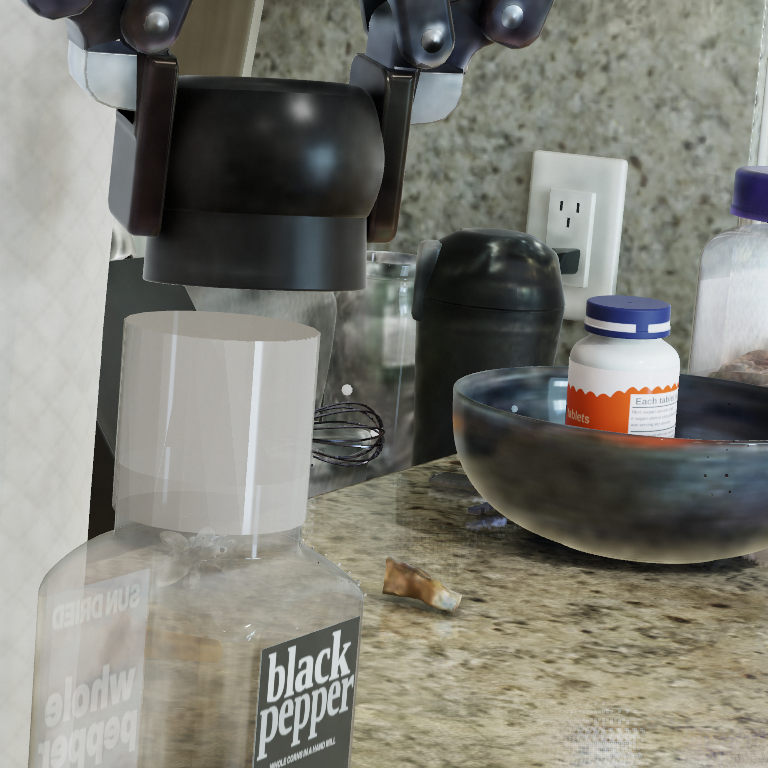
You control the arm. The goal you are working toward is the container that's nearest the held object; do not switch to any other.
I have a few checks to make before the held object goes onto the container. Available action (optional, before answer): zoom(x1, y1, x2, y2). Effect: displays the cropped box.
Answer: zoom(60, 50, 450, 440)
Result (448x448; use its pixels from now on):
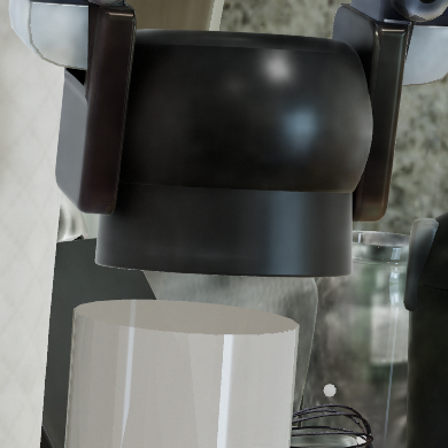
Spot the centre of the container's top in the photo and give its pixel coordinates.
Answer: [187, 316]
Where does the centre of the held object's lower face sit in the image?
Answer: [223, 269]
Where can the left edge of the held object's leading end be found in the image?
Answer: [94, 263]
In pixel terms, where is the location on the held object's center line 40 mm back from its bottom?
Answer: [232, 52]
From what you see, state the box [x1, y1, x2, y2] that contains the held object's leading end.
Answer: [95, 261, 351, 277]
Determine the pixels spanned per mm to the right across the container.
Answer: 5.4
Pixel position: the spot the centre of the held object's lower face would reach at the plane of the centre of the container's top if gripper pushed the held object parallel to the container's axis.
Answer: [220, 319]
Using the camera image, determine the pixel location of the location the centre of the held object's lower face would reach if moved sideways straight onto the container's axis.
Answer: [190, 266]
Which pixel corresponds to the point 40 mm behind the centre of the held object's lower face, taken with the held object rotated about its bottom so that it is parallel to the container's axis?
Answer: [239, 53]
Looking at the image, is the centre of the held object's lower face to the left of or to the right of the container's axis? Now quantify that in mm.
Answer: Right, 6.2 mm
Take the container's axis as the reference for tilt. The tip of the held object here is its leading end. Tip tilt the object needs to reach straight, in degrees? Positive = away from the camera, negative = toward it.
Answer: +4°
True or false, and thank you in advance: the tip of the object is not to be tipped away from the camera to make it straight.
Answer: False
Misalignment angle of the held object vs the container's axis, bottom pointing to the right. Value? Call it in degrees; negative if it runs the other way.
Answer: +2
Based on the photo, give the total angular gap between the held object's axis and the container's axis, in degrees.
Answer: 5°
